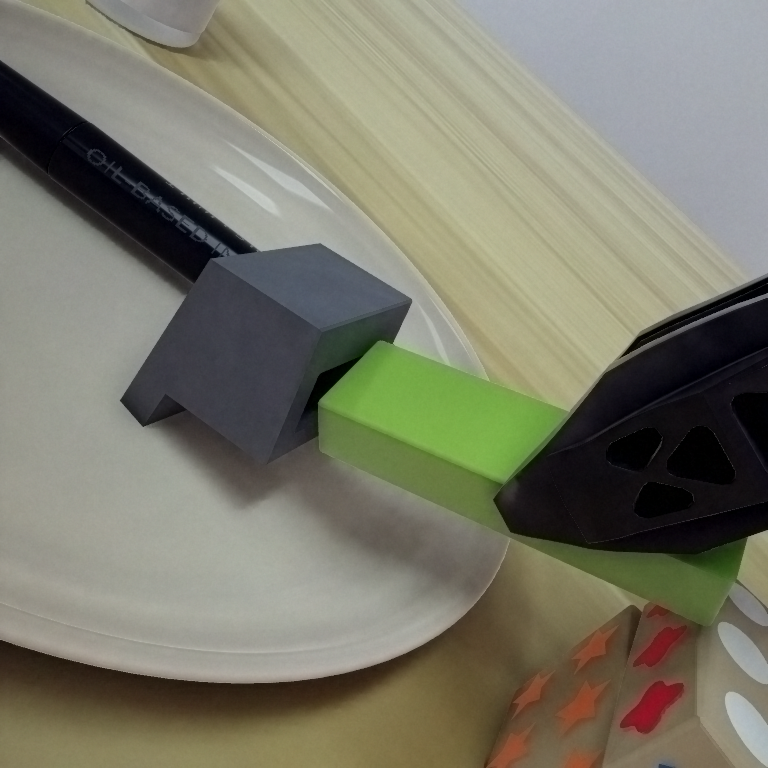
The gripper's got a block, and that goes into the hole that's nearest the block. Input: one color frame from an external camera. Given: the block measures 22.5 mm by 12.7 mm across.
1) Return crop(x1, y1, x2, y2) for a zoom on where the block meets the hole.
crop(180, 220, 570, 610)
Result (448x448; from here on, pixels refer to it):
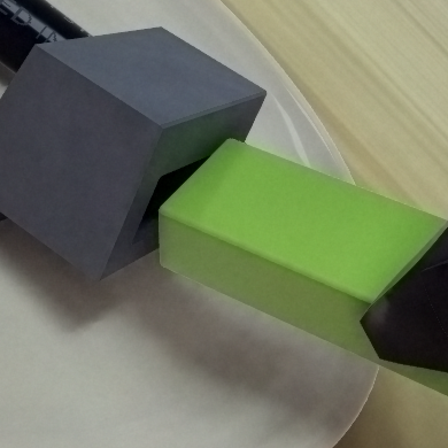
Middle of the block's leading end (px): [194, 199]
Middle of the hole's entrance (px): [181, 194]
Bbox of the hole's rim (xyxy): [130, 147, 228, 246]
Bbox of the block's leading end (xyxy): [155, 135, 228, 266]
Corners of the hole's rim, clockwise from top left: [160, 176], [228, 147], [200, 209], [130, 246]
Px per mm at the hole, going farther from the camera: 1.9
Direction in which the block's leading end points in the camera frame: [-0.86, -0.35, 0.36]
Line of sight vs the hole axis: 71.4°
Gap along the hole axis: 2.2 mm
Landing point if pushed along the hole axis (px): [183, 192]
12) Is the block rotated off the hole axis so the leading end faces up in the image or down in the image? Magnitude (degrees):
Down, 10.3°
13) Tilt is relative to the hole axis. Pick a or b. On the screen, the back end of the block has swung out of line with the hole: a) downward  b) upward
b
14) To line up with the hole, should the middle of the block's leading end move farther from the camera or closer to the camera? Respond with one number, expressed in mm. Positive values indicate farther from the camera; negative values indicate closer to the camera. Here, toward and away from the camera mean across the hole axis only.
-0.2
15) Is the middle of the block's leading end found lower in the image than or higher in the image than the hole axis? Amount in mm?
Higher, 0.5 mm
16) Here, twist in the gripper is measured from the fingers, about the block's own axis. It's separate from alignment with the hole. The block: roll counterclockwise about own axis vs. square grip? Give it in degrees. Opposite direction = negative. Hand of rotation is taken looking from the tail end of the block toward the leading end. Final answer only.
21.9
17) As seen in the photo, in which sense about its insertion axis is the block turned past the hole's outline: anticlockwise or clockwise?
anticlockwise
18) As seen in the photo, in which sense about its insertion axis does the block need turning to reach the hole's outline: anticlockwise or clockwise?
clockwise
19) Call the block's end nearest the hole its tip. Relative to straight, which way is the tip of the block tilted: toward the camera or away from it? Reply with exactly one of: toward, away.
away
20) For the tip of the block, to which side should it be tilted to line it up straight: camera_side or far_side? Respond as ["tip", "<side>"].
["tip", "camera_side"]
